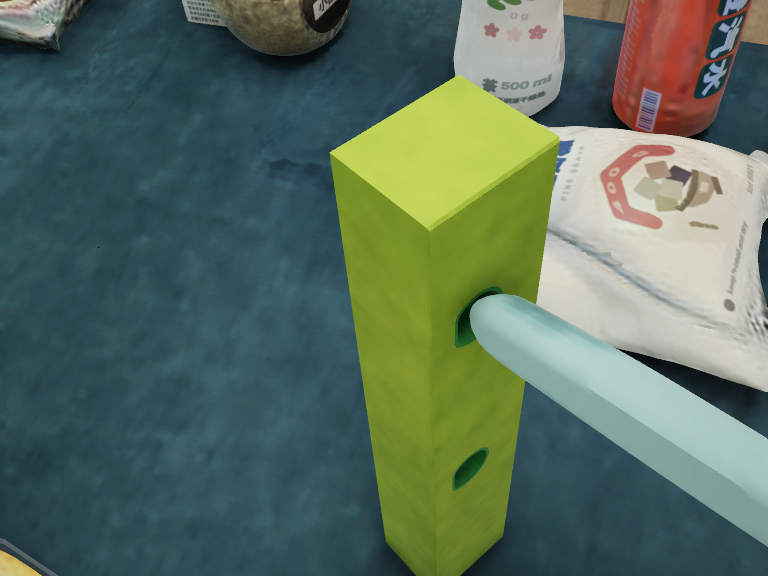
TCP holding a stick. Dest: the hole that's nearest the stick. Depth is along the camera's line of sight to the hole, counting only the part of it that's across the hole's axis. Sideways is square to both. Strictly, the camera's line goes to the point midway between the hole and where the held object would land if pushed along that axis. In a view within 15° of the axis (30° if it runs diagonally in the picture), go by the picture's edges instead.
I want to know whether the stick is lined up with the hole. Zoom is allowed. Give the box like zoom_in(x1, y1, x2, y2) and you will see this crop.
zoom_in(380, 210, 690, 520)
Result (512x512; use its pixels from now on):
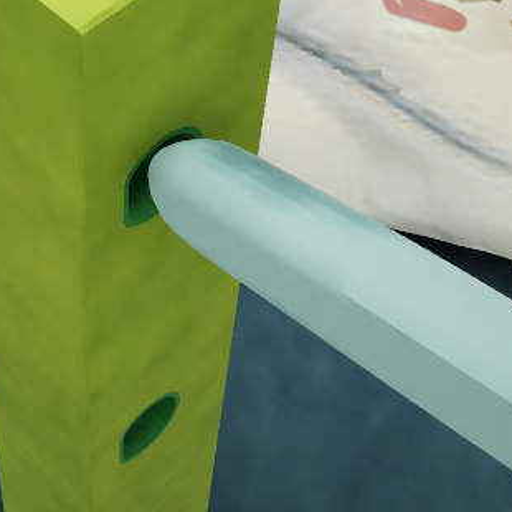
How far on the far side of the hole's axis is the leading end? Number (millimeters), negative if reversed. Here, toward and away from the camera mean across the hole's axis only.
-7
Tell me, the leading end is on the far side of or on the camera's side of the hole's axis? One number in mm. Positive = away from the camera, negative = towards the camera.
-7
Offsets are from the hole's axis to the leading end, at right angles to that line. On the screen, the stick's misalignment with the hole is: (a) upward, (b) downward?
(a) upward
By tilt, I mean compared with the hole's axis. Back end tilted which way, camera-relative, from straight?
Toward the camera.
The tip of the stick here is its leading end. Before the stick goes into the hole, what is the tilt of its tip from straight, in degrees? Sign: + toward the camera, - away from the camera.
-22°
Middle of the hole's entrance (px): (159, 177)
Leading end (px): (168, 168)
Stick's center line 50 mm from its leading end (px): (453, 347)
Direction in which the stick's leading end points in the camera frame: [-0.50, -0.35, 0.79]
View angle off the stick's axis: 44 degrees
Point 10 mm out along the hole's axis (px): (211, 220)
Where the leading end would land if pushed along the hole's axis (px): (150, 153)
